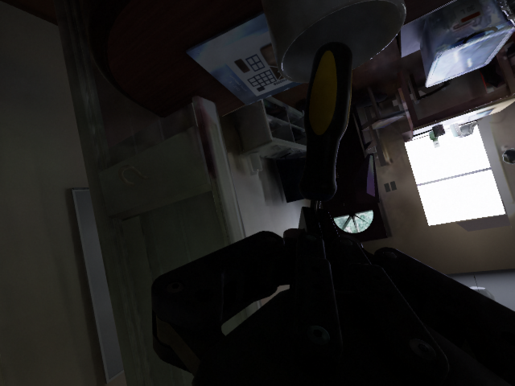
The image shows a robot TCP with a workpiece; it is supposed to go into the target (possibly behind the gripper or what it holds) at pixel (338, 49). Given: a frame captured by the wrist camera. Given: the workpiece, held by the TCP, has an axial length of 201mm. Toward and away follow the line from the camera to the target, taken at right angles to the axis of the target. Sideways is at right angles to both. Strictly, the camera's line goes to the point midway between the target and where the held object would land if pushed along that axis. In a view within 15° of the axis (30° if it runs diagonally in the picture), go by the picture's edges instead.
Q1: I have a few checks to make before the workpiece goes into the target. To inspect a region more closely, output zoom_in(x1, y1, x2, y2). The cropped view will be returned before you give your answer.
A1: zoom_in(190, 0, 470, 280)
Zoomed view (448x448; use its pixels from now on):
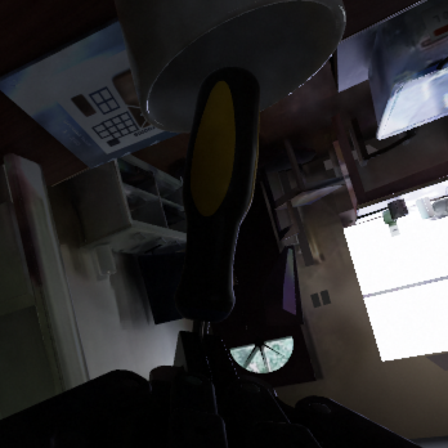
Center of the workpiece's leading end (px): x=230, y=76
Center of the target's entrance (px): x=237, y=78
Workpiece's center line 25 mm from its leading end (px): x=223, y=137
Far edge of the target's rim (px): x=247, y=115
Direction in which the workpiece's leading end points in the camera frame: [0.12, -0.99, 0.02]
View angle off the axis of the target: 63°
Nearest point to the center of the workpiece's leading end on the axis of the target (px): x=238, y=83
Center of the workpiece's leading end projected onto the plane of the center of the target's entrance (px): x=229, y=70

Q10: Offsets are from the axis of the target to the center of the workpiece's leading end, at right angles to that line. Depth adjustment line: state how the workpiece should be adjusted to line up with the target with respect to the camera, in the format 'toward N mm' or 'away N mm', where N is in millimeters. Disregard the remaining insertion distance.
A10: away 8.9 mm

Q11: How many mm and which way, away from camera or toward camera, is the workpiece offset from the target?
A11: 8.9 mm toward the camera.

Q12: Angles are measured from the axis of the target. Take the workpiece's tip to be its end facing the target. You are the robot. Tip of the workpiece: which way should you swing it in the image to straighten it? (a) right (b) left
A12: b

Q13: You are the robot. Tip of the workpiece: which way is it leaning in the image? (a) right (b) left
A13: a
